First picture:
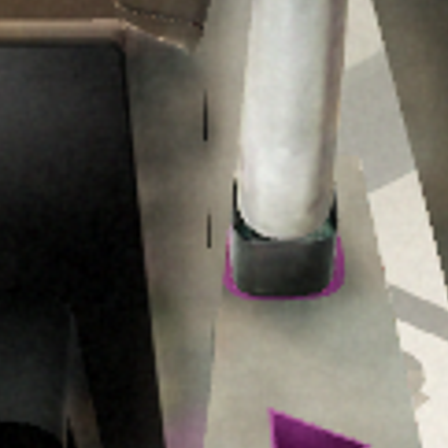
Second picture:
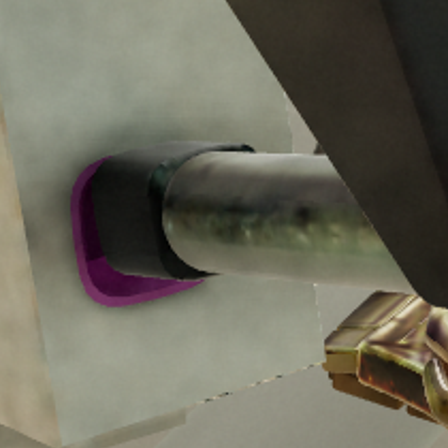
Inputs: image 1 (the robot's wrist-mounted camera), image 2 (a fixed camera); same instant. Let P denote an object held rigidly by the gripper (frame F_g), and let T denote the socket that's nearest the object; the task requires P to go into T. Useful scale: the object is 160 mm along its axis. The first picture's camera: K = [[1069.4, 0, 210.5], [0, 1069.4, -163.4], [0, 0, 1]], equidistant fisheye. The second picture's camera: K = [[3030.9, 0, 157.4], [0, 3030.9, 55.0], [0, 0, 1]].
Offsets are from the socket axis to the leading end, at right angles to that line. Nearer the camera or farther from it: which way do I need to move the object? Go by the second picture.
Farther from it.
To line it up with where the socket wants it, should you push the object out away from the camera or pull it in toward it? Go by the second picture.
Push out
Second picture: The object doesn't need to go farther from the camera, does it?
Yes, it does.
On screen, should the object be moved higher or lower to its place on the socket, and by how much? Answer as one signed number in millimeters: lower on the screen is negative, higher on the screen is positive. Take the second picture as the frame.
-1.9 mm
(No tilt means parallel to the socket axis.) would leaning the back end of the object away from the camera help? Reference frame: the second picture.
yes
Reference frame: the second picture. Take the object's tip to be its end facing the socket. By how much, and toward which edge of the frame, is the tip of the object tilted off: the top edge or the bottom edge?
6° toward the bottom edge
